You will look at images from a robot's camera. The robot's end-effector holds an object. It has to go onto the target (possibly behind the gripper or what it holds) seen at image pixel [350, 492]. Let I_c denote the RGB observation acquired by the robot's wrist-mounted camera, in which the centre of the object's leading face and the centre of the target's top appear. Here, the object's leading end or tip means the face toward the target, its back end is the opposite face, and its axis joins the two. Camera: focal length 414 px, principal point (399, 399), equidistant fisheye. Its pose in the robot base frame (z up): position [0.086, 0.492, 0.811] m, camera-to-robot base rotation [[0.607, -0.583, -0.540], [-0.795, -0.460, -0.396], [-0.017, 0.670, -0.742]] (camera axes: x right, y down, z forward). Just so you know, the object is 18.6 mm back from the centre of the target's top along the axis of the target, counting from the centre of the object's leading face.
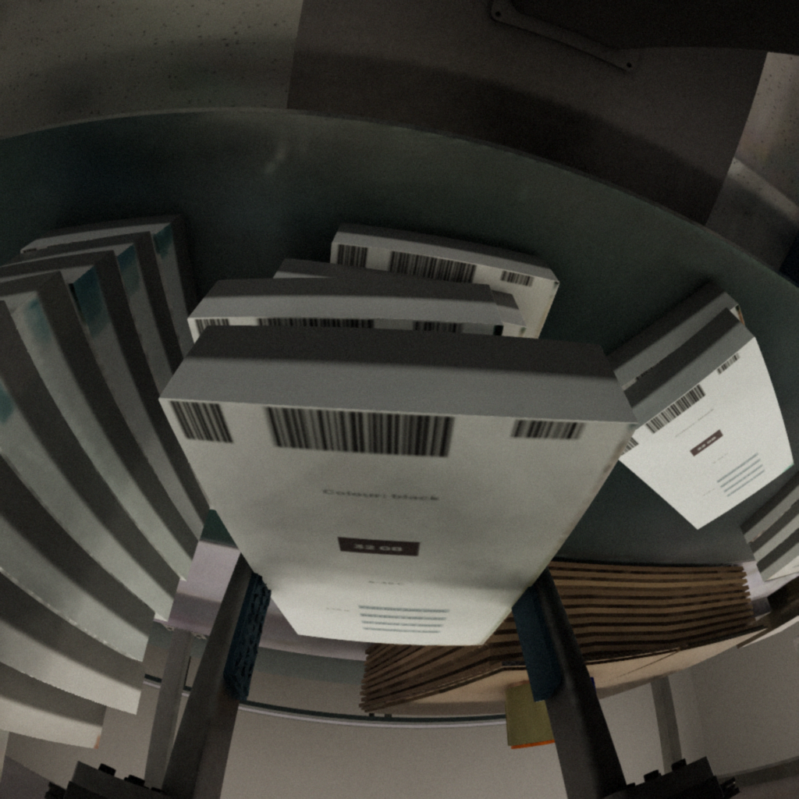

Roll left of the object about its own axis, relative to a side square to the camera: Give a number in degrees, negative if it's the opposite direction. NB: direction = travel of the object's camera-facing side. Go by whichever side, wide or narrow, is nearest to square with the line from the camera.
1
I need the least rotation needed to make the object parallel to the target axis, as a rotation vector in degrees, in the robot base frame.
[1, 2, 0]
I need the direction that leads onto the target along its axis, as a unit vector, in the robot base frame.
[0.00, 0.00, -1.00]
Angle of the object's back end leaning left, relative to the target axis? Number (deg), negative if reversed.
2
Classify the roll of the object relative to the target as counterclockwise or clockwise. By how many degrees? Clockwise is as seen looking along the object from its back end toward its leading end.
0°
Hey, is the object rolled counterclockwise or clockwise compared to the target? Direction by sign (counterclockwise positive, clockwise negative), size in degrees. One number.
0
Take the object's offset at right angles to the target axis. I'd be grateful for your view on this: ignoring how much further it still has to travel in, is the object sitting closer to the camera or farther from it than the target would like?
closer
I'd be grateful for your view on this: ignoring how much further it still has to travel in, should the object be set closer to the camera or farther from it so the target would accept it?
farther
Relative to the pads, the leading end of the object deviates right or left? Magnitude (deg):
right, 3°
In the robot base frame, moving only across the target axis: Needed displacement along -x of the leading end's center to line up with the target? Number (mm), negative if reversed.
17.8
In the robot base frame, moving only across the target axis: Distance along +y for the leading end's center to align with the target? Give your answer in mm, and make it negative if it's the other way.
8.5
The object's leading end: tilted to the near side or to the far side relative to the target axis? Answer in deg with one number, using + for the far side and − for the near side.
-1
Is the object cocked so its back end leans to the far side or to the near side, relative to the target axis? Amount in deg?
far side, 1°
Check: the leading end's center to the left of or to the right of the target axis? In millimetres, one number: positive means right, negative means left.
16.7
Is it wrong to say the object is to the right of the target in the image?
No
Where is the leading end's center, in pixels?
(395, 522)
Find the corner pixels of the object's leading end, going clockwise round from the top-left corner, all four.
(206, 325), (600, 344), (480, 600), (305, 590)
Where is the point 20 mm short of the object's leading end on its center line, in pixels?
(391, 576)
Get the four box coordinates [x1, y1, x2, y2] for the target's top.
[184, 317, 505, 575]
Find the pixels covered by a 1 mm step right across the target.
2.6
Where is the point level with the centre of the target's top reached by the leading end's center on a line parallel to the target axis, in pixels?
(396, 479)
